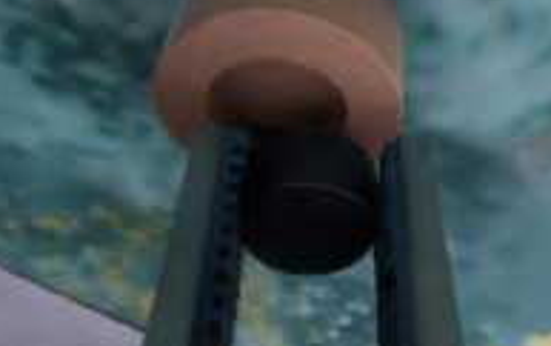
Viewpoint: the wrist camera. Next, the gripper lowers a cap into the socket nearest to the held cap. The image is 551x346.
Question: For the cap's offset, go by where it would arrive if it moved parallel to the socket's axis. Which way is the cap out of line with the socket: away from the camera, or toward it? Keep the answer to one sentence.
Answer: It is out of line away from the camera.
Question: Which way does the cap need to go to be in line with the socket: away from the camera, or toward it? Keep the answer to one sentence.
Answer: It needs to go toward the camera.
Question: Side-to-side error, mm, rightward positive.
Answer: 8.8 mm
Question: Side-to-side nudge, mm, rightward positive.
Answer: -8.8 mm
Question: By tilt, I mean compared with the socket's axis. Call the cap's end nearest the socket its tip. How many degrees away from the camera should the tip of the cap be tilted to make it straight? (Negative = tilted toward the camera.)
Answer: -8°
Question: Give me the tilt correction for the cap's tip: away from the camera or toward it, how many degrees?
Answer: Toward the camera, 8°
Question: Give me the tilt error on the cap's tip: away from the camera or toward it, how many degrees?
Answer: Away from the camera, 8°
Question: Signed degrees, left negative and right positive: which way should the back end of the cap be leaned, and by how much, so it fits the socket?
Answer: -4°
